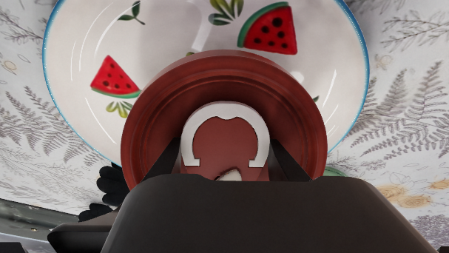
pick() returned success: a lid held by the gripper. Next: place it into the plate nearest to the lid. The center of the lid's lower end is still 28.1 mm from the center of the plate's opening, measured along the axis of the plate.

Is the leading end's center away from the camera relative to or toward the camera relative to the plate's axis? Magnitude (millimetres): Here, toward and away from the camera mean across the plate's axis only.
away, 0.1 mm
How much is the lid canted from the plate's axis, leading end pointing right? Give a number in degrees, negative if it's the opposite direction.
-2
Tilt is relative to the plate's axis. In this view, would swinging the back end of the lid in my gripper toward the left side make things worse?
No
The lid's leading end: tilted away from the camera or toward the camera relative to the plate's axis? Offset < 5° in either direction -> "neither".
away
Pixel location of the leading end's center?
(222, 148)
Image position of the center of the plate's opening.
(203, 113)
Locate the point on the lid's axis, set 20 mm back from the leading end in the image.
(224, 163)
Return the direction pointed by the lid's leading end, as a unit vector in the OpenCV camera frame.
[-0.01, -0.37, 0.93]
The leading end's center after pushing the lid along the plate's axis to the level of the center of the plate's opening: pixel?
(223, 115)
